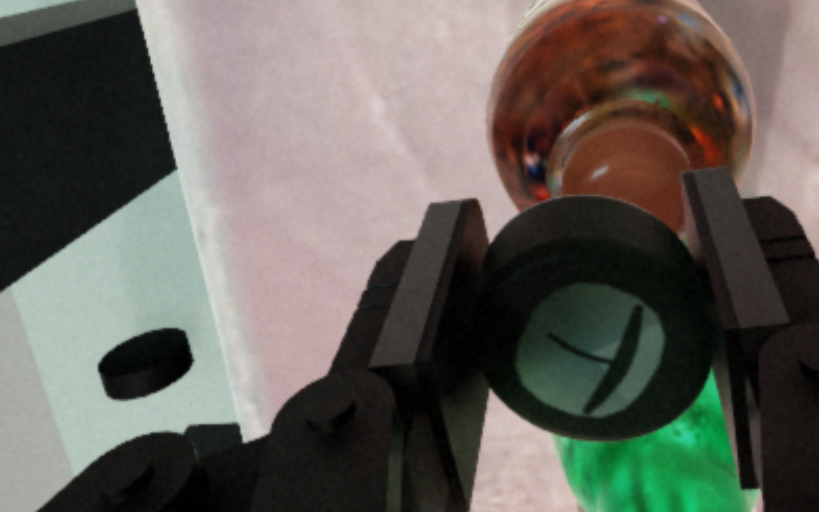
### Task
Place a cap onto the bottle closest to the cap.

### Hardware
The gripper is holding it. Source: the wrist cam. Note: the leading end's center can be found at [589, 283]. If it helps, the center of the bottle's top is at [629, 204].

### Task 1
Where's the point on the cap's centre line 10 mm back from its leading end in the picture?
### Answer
[588, 325]
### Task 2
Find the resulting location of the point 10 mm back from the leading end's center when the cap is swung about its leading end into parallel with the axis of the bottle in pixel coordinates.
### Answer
[589, 320]
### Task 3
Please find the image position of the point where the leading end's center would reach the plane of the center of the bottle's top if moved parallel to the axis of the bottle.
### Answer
[587, 189]
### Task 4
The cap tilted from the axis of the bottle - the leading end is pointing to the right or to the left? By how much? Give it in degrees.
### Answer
1° right
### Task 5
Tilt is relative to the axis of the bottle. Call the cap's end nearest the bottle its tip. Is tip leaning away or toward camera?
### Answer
toward
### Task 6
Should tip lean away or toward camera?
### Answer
away
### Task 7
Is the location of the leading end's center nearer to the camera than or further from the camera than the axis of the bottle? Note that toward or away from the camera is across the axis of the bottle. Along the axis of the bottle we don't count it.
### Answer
nearer
